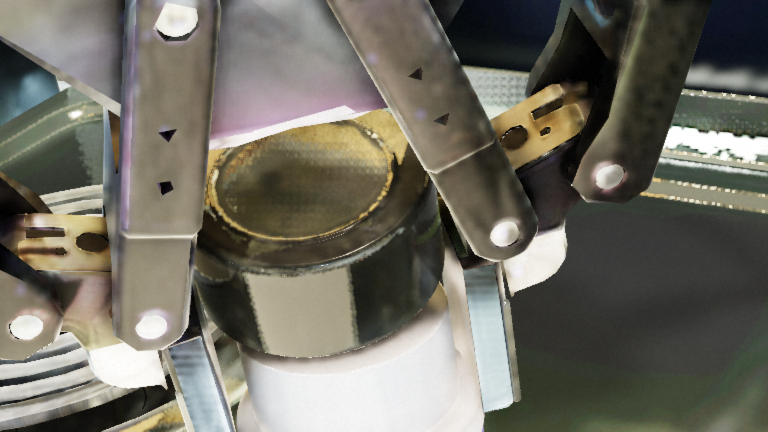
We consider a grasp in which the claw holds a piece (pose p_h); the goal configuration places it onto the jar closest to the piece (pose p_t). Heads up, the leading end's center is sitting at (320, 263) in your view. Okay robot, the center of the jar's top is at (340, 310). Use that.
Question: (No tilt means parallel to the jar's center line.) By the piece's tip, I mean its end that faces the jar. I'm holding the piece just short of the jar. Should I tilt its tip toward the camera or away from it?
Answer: Toward the camera.

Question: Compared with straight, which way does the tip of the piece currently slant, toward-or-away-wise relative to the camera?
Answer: Away from the camera

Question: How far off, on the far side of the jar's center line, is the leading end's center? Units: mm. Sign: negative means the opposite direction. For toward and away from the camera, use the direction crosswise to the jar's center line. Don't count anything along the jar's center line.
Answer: 4.3

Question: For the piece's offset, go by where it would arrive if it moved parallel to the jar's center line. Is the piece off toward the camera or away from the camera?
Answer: away from the camera

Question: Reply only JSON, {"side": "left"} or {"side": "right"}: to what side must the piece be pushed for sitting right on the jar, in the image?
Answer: {"side": "right"}

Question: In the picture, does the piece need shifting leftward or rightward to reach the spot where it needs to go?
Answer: It needs shifting rightward.

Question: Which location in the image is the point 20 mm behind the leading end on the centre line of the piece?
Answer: (303, 179)

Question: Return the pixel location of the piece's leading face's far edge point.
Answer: (304, 182)

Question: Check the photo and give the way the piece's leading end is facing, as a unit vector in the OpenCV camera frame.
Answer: [0.11, 0.72, 0.68]

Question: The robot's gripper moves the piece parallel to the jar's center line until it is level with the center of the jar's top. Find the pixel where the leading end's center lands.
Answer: (328, 300)

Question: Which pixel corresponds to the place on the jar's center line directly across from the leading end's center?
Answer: (333, 272)
